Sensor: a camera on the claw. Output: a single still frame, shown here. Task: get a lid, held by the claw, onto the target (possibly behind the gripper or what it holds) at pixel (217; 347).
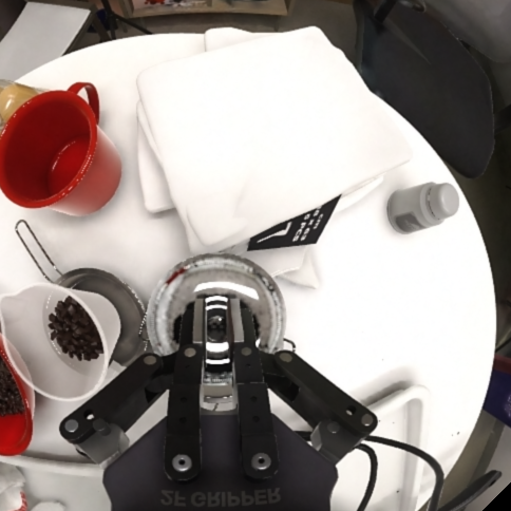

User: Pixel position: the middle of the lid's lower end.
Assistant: [216, 322]

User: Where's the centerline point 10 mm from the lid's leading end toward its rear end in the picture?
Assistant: [217, 326]

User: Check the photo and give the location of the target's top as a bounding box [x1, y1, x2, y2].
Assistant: [151, 283, 283, 403]

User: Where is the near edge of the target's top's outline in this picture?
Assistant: [212, 282]

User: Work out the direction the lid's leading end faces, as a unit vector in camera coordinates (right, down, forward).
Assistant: [0.02, 0.18, 0.98]

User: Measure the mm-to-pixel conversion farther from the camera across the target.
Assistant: 1.3

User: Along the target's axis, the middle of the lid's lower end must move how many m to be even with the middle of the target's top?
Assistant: 0.0150 m

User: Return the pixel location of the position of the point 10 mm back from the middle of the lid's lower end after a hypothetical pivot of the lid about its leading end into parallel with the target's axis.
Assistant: [217, 326]

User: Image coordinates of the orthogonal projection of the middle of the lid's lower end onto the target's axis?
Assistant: [218, 354]

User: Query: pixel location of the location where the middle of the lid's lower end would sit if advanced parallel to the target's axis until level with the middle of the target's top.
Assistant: [216, 317]

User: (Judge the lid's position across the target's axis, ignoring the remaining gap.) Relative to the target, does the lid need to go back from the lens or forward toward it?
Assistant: Back from the lens, 23.3 mm.

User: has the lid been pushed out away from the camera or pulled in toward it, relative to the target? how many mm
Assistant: pulled in toward the camera, 23.3 mm

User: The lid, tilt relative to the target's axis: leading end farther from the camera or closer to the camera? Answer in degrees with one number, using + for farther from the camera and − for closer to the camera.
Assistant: 0
